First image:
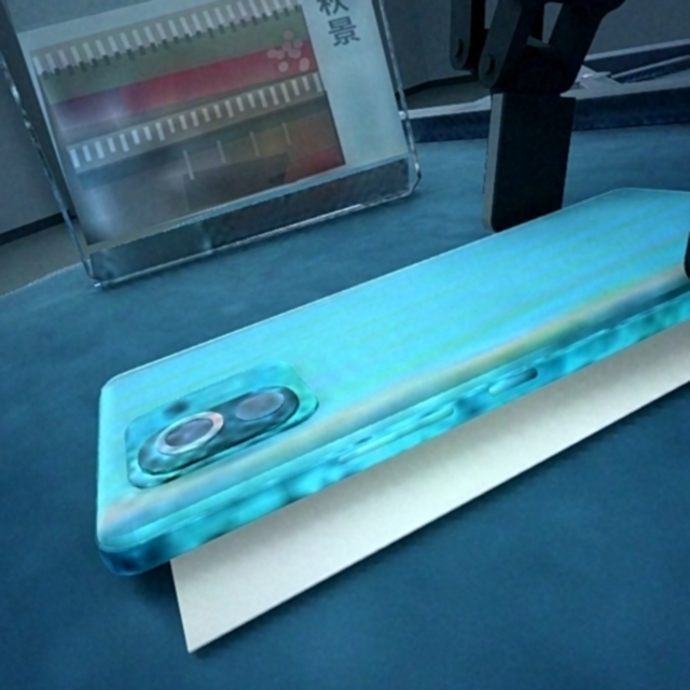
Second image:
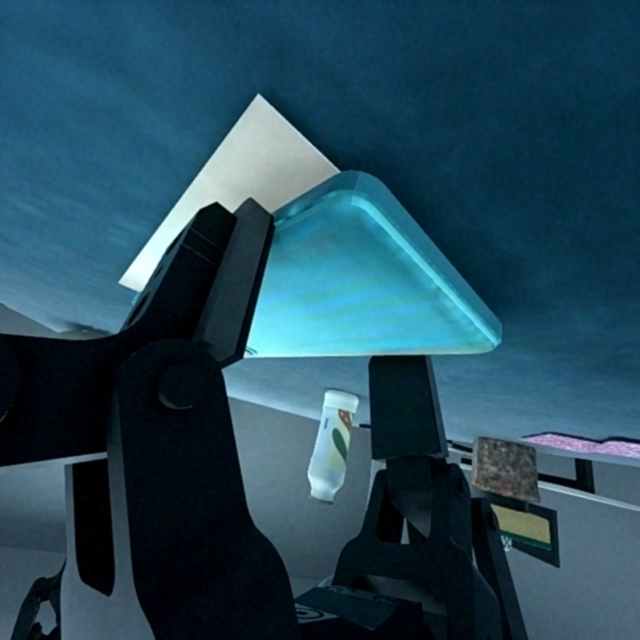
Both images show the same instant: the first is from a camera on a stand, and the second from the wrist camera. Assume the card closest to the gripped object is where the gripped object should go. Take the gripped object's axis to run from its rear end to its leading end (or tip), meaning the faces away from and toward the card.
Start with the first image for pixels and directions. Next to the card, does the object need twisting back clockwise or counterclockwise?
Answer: counterclockwise
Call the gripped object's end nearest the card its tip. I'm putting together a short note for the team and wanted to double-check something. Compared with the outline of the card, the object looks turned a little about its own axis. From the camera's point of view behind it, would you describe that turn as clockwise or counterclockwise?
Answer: Clockwise
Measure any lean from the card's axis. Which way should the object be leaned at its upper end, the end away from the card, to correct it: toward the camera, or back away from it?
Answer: Toward the camera
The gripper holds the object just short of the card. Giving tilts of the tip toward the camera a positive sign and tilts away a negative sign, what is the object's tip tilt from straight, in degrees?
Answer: +3°
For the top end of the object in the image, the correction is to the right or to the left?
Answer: right
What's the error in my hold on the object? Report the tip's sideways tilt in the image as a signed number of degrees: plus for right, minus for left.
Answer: 2°
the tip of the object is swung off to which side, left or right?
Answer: right
